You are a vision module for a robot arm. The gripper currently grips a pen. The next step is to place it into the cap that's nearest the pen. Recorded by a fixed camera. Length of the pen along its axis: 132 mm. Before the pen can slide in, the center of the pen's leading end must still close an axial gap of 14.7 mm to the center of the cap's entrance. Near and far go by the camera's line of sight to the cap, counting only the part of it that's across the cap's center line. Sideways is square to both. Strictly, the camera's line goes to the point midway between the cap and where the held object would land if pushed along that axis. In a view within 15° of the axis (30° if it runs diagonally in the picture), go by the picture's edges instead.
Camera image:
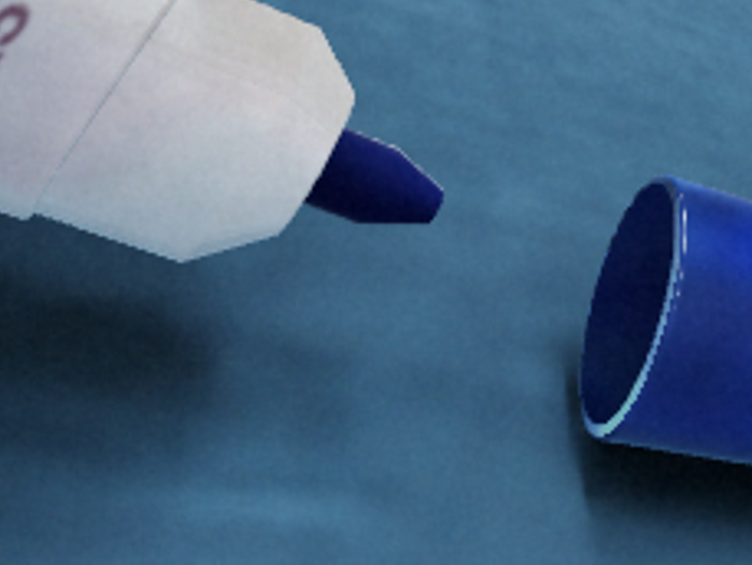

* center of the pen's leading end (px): (435, 207)
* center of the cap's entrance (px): (627, 296)
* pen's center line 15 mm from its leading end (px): (205, 118)
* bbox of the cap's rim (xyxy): [582, 183, 674, 423]
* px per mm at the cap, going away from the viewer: 5.1
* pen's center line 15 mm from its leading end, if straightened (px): (191, 143)
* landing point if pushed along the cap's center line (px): (642, 260)
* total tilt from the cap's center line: 6°
